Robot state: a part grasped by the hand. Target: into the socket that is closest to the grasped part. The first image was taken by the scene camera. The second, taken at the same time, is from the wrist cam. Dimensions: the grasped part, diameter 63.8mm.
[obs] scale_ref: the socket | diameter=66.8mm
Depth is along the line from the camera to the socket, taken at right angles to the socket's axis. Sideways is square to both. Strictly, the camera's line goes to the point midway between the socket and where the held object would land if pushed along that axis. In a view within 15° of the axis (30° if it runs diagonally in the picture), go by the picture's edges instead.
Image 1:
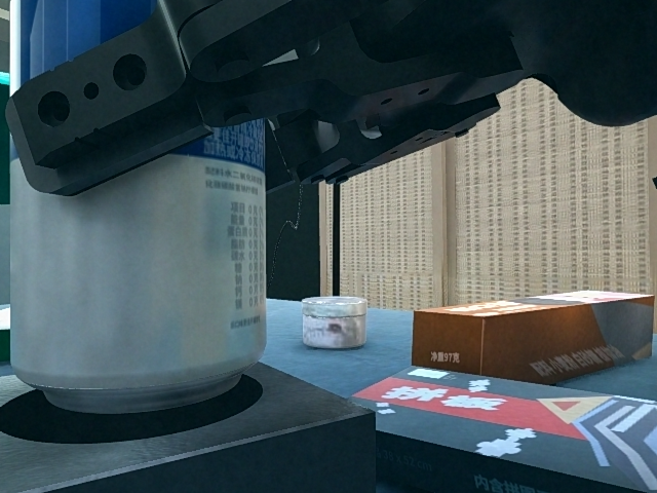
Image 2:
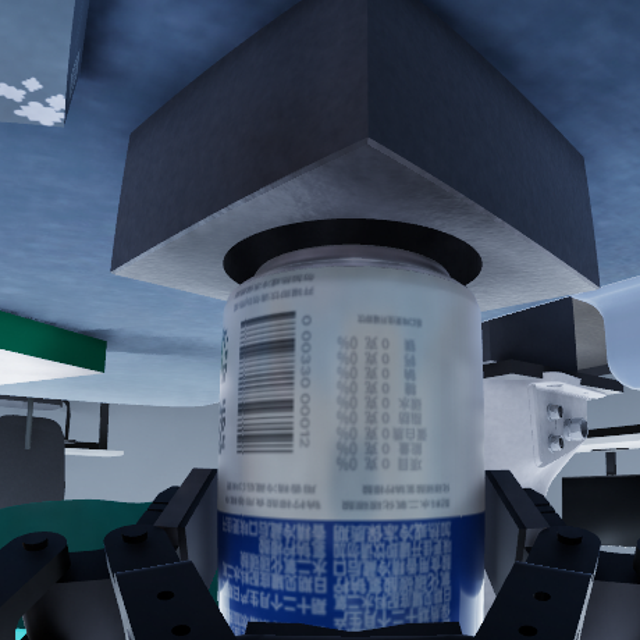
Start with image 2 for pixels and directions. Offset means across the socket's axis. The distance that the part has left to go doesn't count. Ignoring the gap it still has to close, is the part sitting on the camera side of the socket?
Yes
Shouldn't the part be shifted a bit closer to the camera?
No
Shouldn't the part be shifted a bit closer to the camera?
No
